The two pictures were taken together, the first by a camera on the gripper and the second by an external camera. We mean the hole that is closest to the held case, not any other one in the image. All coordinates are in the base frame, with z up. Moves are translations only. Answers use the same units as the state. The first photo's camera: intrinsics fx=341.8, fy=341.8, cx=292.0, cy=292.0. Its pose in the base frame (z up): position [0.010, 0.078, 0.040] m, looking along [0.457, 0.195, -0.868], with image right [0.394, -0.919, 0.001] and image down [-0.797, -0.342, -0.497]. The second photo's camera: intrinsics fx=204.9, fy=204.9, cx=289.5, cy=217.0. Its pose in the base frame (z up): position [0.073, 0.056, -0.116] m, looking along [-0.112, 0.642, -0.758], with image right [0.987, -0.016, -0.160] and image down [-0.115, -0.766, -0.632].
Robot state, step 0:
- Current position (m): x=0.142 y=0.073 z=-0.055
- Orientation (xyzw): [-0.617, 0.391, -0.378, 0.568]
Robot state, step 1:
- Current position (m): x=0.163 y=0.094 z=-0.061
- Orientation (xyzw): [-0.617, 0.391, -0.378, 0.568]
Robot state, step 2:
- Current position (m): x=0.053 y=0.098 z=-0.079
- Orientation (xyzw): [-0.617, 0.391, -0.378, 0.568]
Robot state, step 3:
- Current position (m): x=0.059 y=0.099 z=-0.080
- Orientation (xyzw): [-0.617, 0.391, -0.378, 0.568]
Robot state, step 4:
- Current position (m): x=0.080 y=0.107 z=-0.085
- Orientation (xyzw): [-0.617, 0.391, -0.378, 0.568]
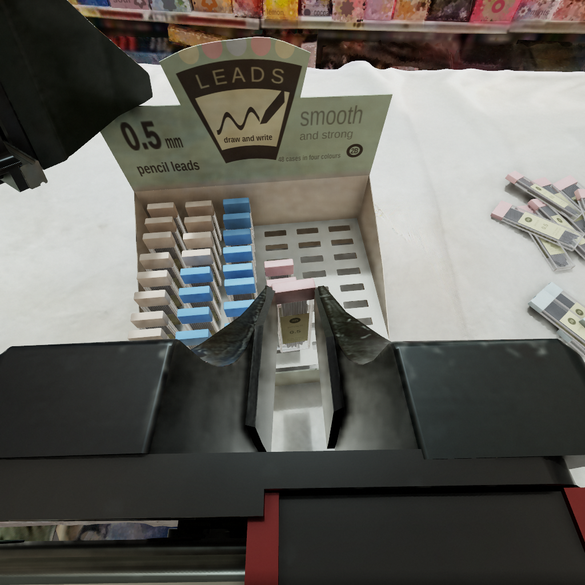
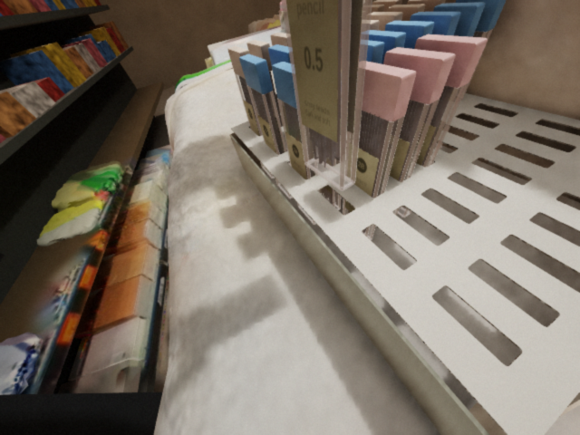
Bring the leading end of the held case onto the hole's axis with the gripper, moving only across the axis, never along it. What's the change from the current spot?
x=0.004 y=0.007 z=0.000
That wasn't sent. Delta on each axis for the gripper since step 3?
x=0.021 y=0.008 z=-0.005
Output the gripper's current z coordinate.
-0.085
